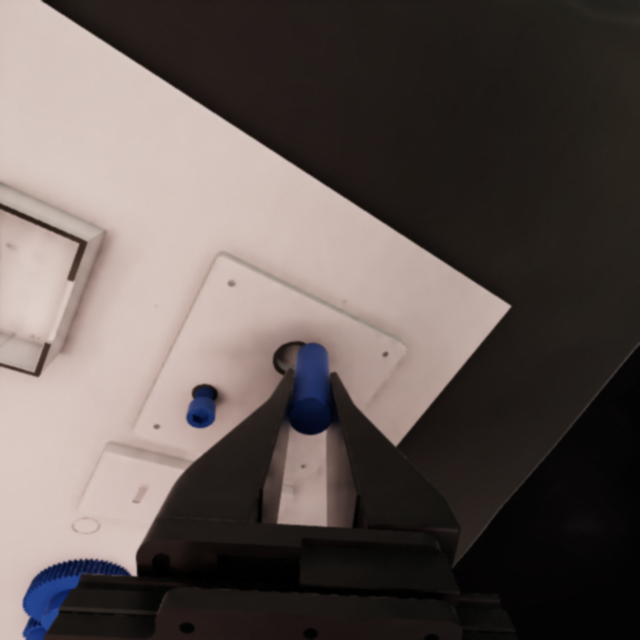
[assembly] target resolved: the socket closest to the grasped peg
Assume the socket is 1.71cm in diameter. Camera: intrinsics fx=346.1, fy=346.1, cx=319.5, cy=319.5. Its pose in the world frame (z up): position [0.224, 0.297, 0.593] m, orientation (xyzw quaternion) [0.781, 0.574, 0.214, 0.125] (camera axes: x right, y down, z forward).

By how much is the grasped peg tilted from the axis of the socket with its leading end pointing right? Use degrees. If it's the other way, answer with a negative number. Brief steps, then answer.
Leading end at [312, 357]
50 mm back along its center line: [310, 418]
If it were straight, that would be at [335, 428]
The difference has a component of 21.4 px left
At about 2.72 px/mm, that's 21.4 / 2.72 = 7.9 mm
Its back end leans asin(7.9 / 50) = 9° that way, so its leading end points right
So: 9
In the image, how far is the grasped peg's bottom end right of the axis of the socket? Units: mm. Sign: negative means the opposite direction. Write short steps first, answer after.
Leading end at [312, 357], socket at [293, 359]
Gap along the axis ≈ 7.1 mm
Pushed straight in, it lands at [310, 349]
Its miss has a component of 18.3 px right
Scale that way ≈ 1.93 px/mm
Offset = 18.3 / 1.93 = 9.5 mm
So: 9.5
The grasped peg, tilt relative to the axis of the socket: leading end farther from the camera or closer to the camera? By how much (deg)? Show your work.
If it were straight, the grasped peg would be seen about 34° from end-on
It's seen about 26° from end-on
Its back end leans 34 - 26 = 8° closer to the camera, so its leading end points farther from the camera
So: 8 deg farther
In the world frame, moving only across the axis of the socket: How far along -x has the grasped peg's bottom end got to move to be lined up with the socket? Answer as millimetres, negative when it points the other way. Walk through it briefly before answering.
Move right ≈ -9.4 mm, along [0.05, 1.00, 0.00]
Move farther from the camera ≈ 3.0 mm, along [1.00, -0.05, 0.00]
x: -9.4 × 0.05 + 3.0 × 1.0 = 2.5 mm
So: -2.5
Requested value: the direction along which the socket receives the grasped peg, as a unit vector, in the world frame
[0.00, 0.00, -1.00]
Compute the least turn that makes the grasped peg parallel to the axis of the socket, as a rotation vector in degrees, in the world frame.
[-9, 9, 0]
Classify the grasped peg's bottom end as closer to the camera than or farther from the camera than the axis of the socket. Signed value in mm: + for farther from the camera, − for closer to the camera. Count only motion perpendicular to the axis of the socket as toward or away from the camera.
-3.0
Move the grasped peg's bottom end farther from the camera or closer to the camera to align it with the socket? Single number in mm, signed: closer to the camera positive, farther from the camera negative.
-3.0
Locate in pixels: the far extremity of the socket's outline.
[297, 372]
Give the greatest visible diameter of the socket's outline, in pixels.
33
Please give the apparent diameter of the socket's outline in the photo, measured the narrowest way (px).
27
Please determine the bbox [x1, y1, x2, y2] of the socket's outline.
[277, 345, 310, 373]
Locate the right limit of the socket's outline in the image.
[309, 354]
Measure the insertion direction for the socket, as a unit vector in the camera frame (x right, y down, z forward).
[-0.19, -0.44, 0.88]
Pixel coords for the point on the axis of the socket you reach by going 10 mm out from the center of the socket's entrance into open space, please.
[296, 370]
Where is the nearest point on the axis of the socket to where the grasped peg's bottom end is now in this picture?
[295, 367]
